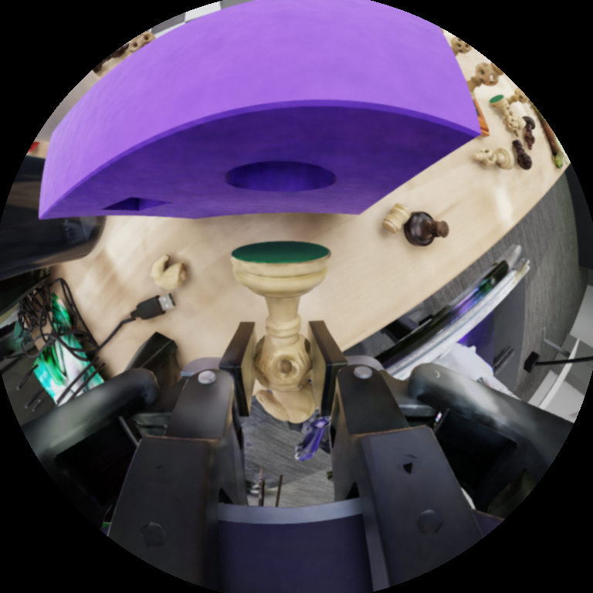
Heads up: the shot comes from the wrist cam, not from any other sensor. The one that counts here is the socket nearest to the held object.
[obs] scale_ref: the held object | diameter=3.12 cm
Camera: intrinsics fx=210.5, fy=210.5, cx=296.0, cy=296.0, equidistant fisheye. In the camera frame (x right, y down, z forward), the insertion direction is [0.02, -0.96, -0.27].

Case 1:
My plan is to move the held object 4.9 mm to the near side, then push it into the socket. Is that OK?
No. Swing the held object's back end 9° to the near side, pivoting on its leading end. Then make that move, and push it straight in.
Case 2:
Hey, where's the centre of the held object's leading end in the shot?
[280, 248]
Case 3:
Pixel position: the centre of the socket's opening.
[279, 179]
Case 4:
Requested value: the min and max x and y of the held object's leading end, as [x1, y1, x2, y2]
[230, 240, 331, 261]
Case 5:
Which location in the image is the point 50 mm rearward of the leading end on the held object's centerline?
[284, 369]
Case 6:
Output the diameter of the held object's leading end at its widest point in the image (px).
101 px
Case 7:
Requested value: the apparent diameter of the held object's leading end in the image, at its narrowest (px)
21 px
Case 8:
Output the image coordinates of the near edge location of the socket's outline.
[280, 160]
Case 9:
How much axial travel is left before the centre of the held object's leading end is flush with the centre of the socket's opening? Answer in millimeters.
20.5 mm
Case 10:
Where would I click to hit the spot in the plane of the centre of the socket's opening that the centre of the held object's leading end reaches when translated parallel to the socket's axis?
[281, 183]
